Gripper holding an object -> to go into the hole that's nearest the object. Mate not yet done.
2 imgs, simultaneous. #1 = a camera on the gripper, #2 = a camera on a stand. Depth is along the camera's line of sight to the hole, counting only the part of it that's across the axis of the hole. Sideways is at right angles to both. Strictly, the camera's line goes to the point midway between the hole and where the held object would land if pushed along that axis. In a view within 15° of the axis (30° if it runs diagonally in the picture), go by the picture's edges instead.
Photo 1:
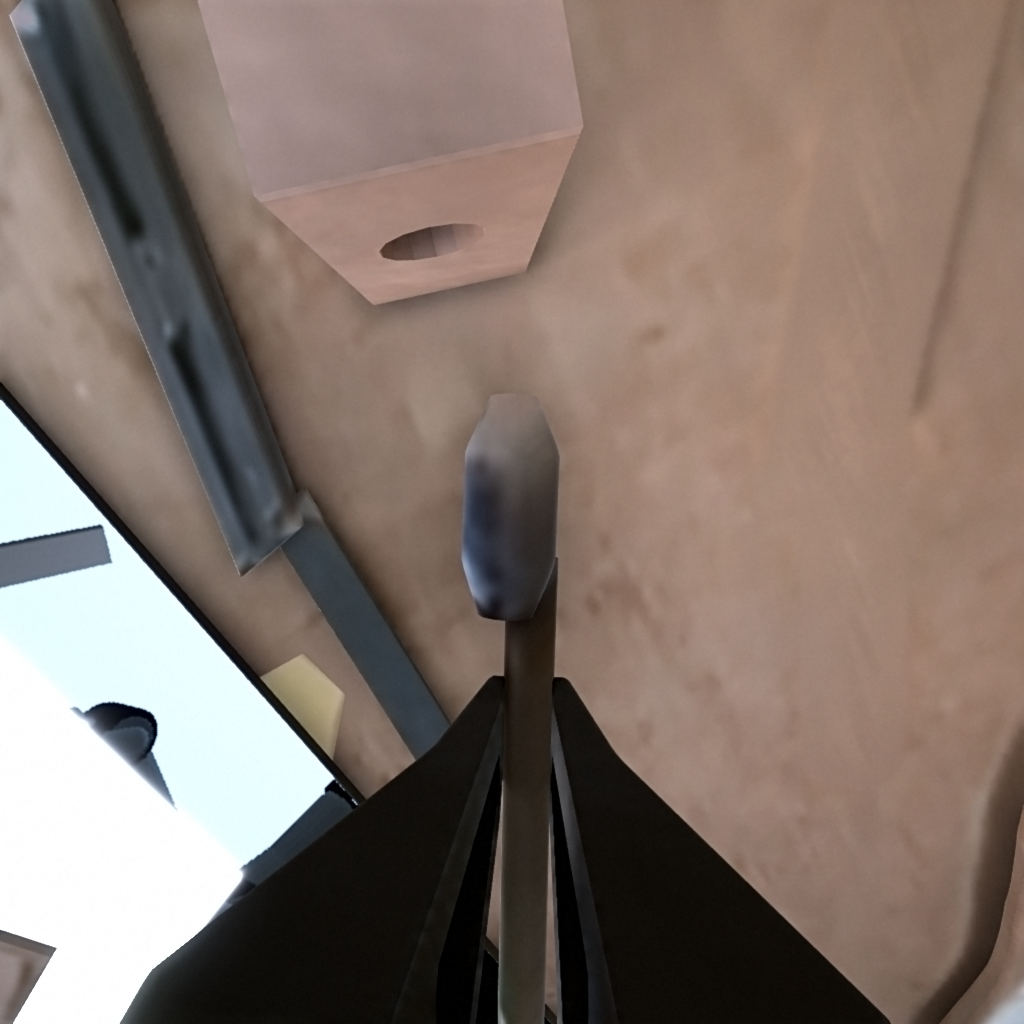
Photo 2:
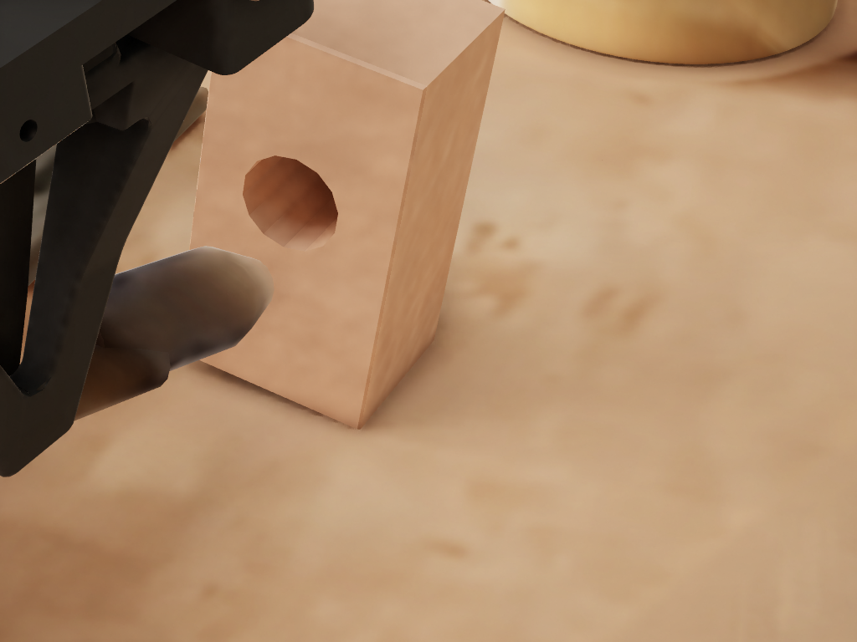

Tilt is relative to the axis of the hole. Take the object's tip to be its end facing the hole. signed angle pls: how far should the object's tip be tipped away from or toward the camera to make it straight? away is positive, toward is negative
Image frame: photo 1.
-9.8°
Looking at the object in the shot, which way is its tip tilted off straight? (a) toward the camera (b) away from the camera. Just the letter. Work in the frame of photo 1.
b
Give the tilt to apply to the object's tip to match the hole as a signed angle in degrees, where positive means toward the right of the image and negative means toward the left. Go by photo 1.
-14.0°
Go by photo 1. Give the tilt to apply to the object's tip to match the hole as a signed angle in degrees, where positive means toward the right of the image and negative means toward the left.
-14.0°
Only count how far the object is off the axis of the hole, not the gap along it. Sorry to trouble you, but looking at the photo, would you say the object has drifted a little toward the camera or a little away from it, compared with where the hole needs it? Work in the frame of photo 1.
toward
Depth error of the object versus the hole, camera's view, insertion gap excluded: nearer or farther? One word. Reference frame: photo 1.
nearer
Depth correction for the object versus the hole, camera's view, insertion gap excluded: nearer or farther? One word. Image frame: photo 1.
farther
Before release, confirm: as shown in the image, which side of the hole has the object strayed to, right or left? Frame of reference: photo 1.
Right
